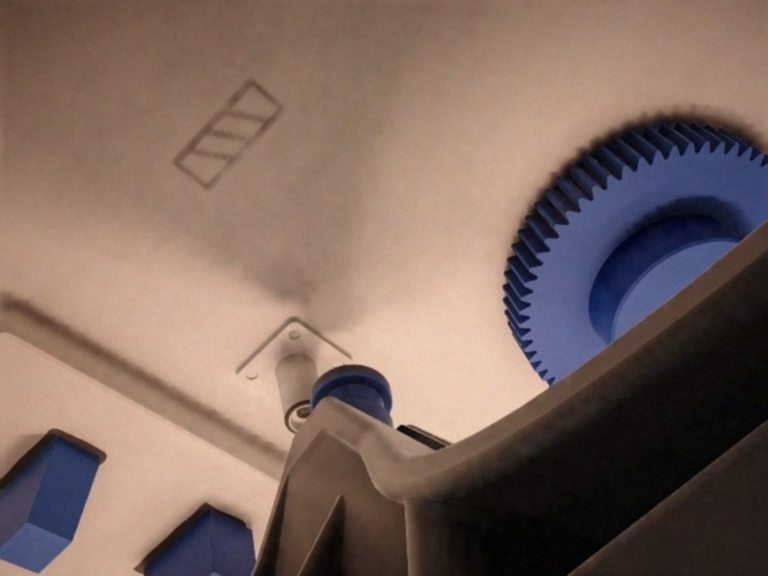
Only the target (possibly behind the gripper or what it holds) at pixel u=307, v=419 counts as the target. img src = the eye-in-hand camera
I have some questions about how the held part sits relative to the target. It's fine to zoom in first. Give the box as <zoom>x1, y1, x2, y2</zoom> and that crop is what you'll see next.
<zoom>250, 290, 450, 490</zoom>
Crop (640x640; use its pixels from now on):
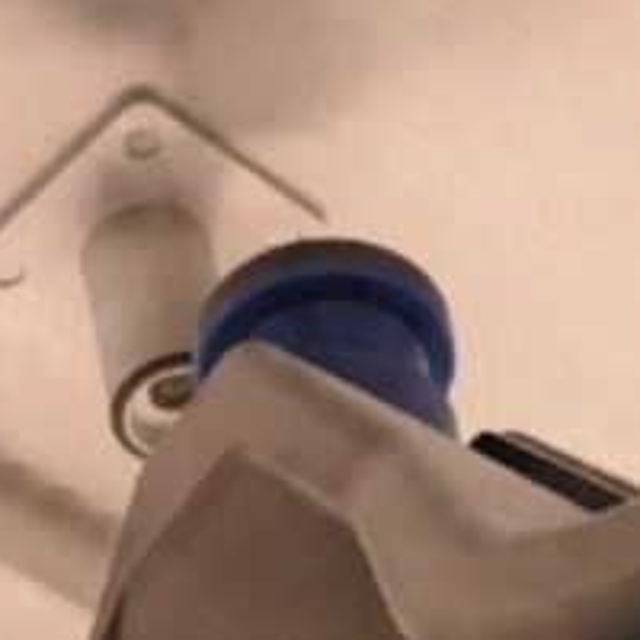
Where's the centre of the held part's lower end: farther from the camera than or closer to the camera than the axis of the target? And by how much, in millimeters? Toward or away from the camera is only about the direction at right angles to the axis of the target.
5.3 mm closer
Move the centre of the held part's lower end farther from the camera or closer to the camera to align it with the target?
Farther
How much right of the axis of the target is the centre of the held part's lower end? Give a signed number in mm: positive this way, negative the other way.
8.8
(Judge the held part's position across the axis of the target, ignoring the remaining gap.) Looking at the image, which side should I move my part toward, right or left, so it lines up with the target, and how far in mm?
Left, 8.8 mm
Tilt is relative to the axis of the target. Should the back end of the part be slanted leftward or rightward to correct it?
It should be slanted rightward.
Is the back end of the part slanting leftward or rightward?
It slants leftward.
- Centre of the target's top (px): (183, 414)
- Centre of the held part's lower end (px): (321, 335)
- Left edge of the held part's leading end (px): (194, 361)
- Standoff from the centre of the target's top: 2.8 mm
